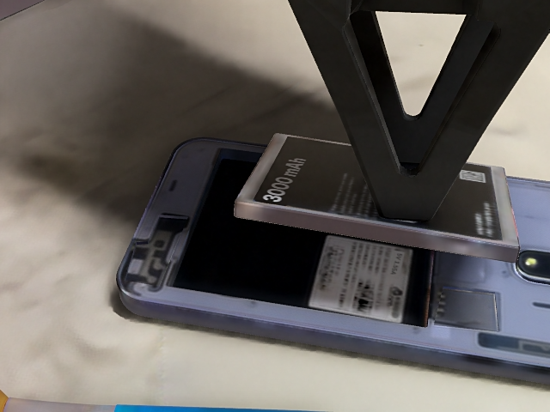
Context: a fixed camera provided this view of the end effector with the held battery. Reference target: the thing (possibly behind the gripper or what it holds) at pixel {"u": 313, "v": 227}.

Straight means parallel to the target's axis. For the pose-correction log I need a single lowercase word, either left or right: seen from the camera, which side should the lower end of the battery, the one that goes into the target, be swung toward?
right

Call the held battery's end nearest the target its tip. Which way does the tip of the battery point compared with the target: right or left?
Left

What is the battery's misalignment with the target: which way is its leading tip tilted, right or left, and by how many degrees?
Left, 4 degrees

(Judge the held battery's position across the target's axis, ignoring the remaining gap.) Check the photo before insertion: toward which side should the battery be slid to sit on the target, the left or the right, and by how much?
The left, 20.3 mm

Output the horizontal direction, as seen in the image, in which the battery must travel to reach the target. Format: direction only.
left

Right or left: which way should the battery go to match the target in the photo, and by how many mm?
Left, 20.3 mm

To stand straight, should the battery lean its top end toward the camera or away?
toward
